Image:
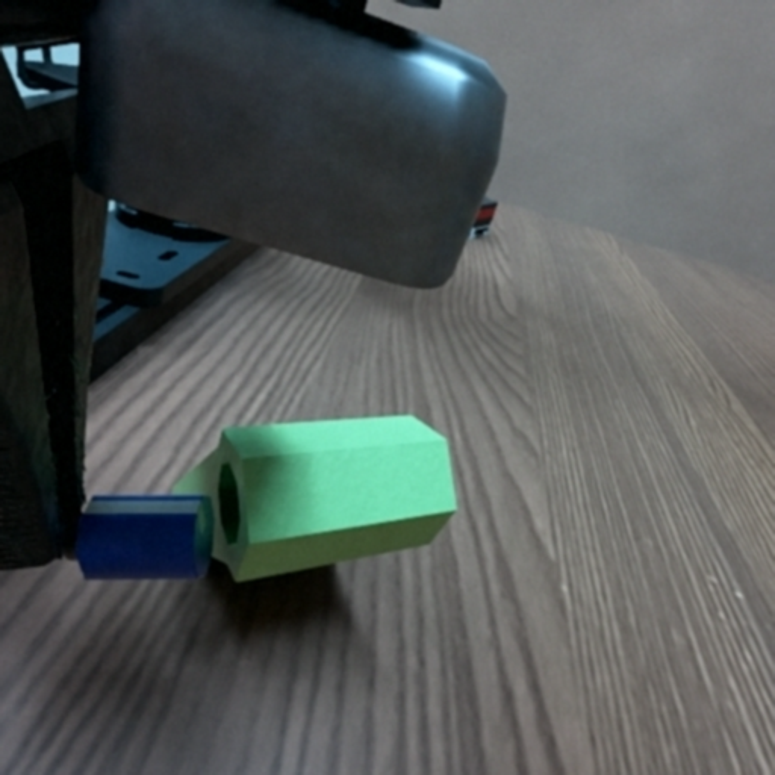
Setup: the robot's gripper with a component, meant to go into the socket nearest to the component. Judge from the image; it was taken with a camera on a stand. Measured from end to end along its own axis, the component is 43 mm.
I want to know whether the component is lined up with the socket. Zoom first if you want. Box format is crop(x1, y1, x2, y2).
crop(10, 400, 290, 680)
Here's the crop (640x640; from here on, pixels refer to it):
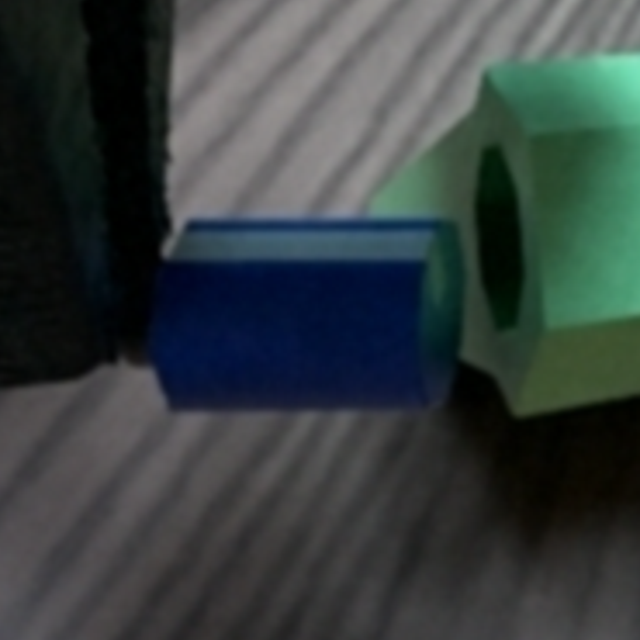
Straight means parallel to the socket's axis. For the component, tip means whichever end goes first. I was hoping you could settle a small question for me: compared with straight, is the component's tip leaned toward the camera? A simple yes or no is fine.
Yes
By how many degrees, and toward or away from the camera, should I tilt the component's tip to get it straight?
25 degrees, away from the camera.
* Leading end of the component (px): [444, 310]
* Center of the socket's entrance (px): [497, 237]
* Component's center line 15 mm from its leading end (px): [279, 311]
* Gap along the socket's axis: 5.4 mm
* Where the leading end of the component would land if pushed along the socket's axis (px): [501, 302]
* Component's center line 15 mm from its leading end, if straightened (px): [269, 337]
